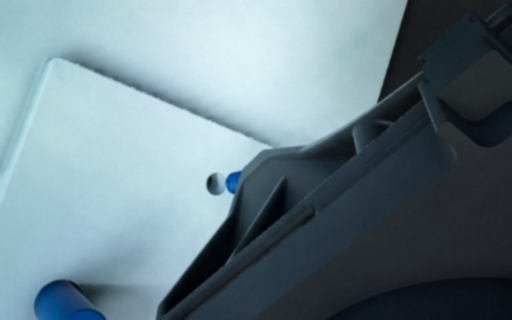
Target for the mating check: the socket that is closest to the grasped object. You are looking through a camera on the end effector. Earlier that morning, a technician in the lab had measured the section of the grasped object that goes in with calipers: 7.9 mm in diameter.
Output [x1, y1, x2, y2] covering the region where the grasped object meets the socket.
[180, 120, 280, 220]
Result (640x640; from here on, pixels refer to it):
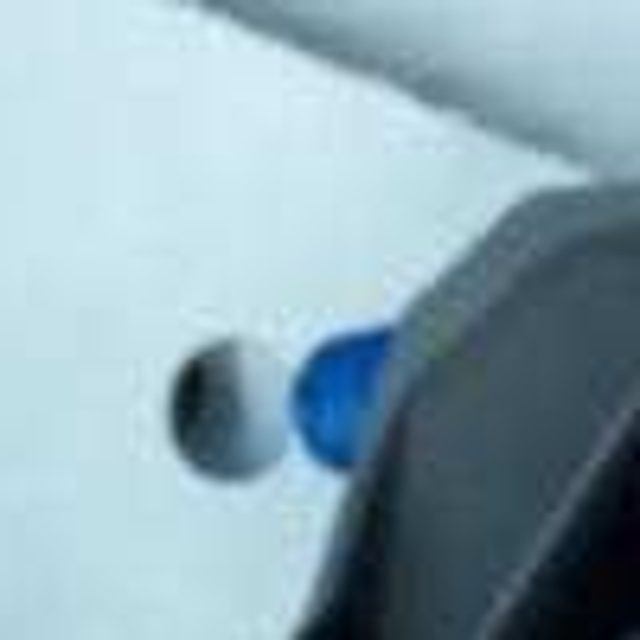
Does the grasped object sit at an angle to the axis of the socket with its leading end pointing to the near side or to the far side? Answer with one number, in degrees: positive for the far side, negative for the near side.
-3.7
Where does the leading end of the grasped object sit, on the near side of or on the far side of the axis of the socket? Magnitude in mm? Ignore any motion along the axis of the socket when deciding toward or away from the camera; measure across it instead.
Near side, 3.4 mm
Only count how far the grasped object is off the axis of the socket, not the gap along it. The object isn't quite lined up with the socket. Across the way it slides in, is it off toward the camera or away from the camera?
toward
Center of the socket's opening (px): x=236, y=409
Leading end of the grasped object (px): x=345, y=405
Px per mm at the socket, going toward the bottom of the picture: 16.0
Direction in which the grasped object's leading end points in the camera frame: [-0.58, 0.14, 0.80]
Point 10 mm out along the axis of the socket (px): x=310, y=422
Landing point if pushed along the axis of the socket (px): x=192, y=379
